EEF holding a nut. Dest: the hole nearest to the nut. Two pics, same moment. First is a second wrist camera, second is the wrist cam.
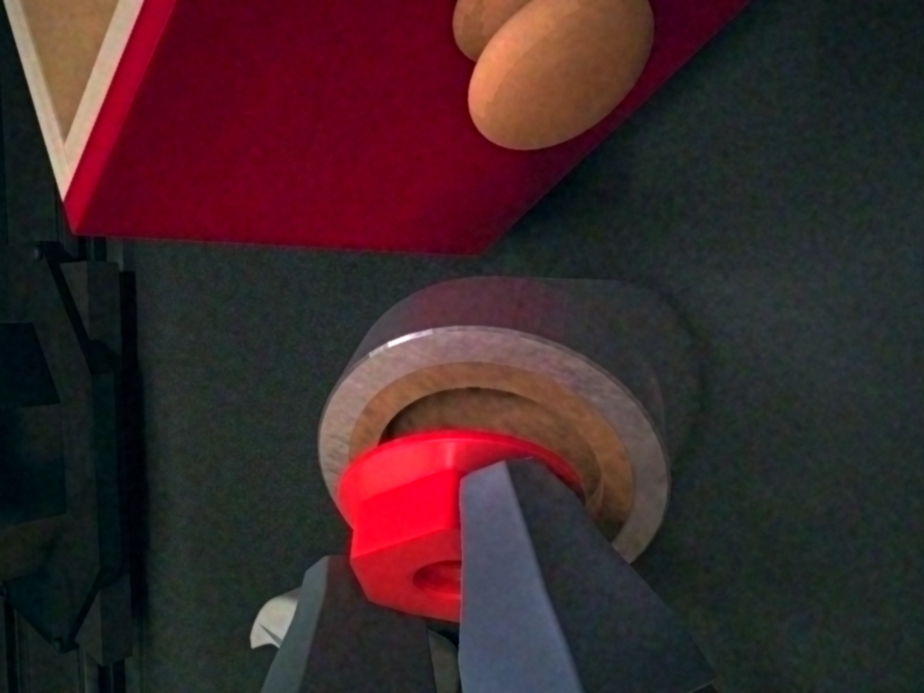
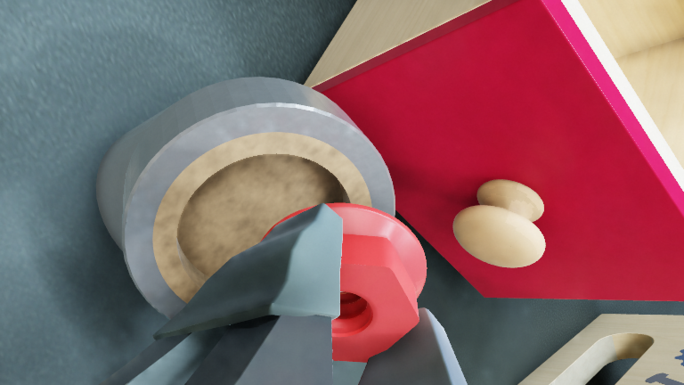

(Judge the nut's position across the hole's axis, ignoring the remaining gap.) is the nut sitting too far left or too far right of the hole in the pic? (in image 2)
too far right

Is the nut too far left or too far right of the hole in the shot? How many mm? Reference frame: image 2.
Right, 11.1 mm

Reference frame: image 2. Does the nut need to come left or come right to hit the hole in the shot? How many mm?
Left, 11.1 mm

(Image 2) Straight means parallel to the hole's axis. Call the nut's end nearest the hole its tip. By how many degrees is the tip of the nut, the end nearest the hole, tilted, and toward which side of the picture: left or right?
19° to the right

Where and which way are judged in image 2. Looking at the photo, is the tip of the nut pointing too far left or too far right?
It's pointing too far right.

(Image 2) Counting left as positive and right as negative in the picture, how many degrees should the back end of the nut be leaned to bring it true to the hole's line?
-19°

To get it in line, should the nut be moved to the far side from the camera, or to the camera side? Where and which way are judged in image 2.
To the camera side, 4.0 mm.

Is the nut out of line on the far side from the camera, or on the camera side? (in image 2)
On the far side from the camera, 4.0 mm.
